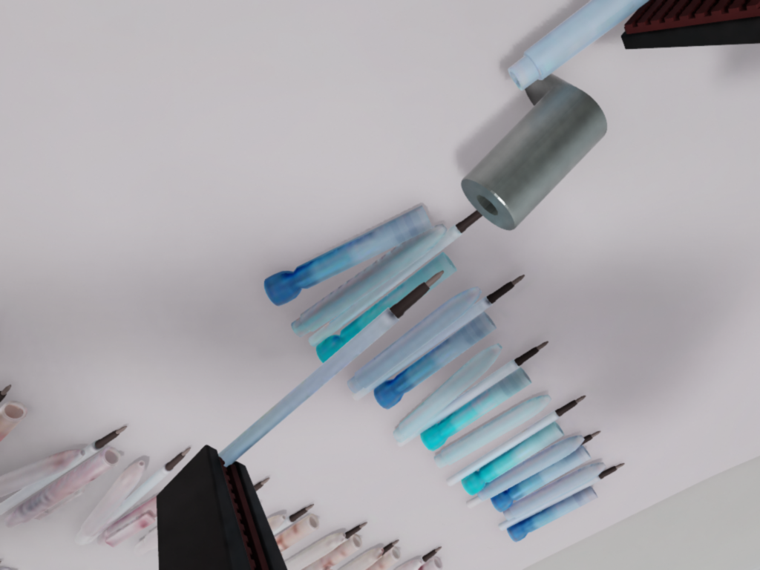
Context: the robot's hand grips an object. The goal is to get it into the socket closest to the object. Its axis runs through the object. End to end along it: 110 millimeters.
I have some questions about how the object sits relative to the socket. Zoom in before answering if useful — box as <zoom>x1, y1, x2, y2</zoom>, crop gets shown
<zoom>360, 150, 540, 330</zoom>
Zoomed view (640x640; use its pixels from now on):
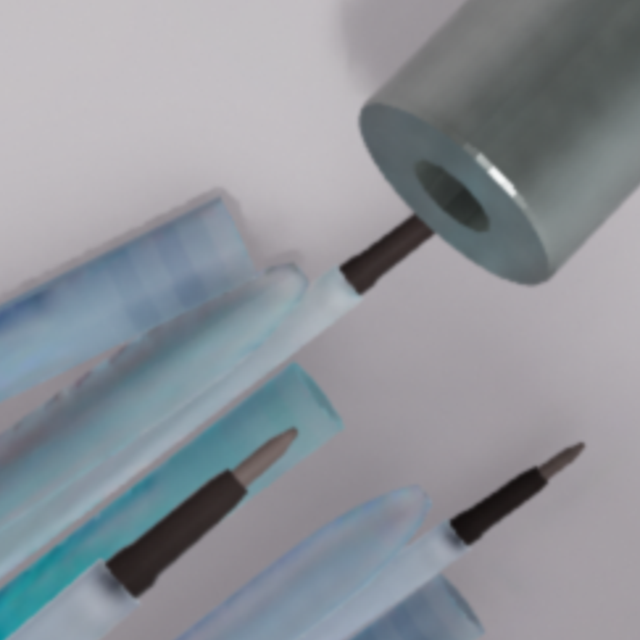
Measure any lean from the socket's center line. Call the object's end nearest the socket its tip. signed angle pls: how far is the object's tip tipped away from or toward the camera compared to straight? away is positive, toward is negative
-7°
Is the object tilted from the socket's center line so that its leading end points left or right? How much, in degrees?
right, 5 degrees
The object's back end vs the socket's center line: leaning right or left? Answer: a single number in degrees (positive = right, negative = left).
-5
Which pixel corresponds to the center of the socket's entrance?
(451, 196)
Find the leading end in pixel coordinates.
(297, 429)
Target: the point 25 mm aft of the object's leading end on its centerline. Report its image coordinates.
(87, 609)
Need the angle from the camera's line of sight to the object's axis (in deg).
87 degrees
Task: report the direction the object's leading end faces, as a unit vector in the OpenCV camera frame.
[0.75, -0.65, -0.07]
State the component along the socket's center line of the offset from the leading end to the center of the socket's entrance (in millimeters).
25.1 mm
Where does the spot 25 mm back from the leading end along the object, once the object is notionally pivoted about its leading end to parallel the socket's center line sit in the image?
(103, 629)
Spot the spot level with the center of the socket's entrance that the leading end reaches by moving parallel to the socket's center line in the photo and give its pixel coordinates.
(489, 230)
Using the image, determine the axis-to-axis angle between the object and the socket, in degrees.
9 degrees
